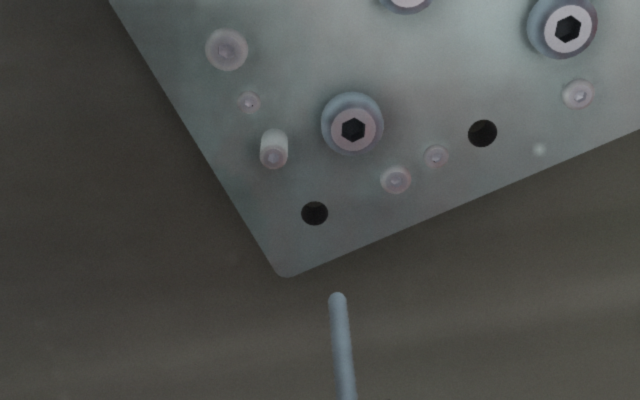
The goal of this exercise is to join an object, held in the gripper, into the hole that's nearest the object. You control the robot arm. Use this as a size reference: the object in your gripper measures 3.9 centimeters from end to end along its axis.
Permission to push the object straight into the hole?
No. Move the object 3.1 mm left and 2.2 mm toward the camera. Then push it straight in.

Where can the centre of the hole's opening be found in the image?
x=314, y=213

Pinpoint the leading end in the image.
x=336, y=298

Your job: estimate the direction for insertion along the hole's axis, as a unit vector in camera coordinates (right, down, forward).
[-0.03, -0.44, 0.90]

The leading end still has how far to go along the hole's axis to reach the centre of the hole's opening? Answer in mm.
30.3 mm

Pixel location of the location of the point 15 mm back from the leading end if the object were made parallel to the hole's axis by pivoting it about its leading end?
x=341, y=350
